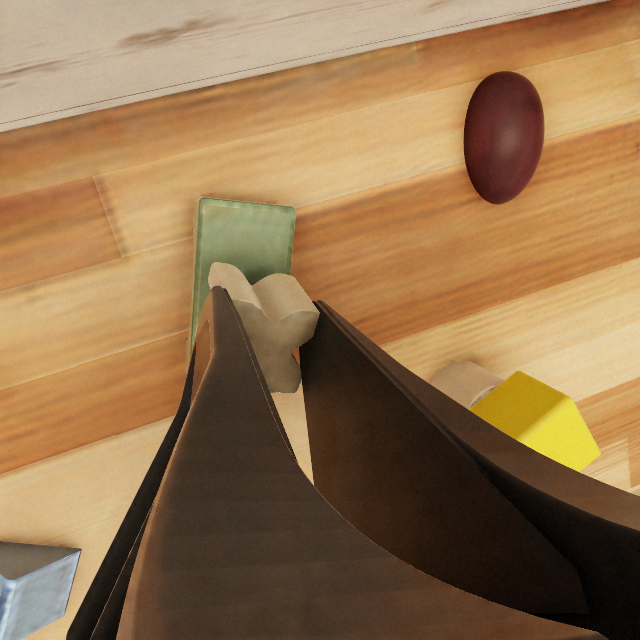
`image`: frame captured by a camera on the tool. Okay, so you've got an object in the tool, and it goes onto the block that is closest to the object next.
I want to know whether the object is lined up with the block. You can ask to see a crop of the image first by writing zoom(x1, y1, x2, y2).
zoom(70, 110, 430, 470)
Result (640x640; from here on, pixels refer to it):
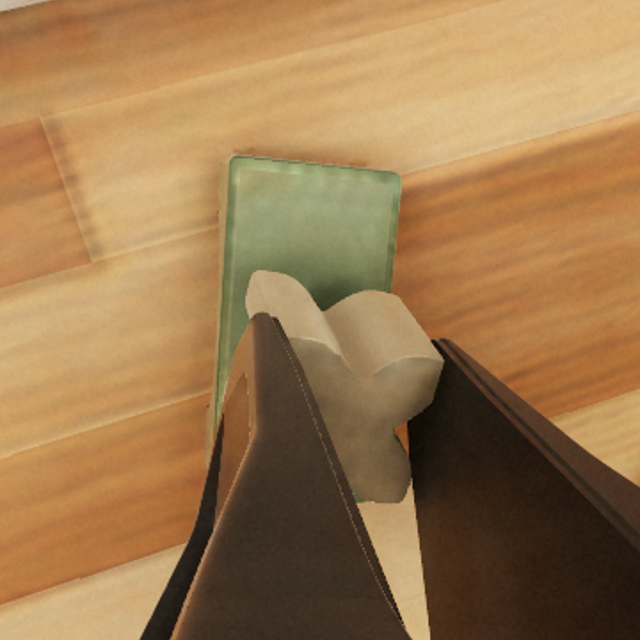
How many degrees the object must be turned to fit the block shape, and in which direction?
7° counterclockwise
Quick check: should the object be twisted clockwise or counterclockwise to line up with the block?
counterclockwise
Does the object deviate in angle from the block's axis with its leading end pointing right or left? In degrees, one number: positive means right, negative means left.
-2
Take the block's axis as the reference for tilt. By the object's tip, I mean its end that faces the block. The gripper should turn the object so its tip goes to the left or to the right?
So the tip goes to the right.
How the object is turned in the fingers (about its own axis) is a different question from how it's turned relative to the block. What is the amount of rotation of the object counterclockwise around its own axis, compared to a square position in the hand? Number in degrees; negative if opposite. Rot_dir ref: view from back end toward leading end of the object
-1
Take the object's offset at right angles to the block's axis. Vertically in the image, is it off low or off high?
High
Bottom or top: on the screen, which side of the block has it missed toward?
top
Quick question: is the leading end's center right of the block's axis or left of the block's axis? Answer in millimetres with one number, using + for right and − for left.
-1.4
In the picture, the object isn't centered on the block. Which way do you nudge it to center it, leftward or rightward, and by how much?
Rightward, 1.4 mm
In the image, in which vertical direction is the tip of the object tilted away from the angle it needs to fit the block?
Up
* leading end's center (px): (311, 350)
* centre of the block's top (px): (306, 341)
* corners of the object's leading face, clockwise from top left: (252, 267), (402, 294), (363, 425), (219, 407)
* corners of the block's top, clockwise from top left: (230, 155), (404, 173), (372, 505), (210, 505)
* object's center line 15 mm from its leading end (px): (330, 393)
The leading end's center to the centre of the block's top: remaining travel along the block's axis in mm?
Hard to tell from nearly end-on: roughly 3 to 21 mm. A look from the side would help.
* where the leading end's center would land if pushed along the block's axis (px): (298, 331)
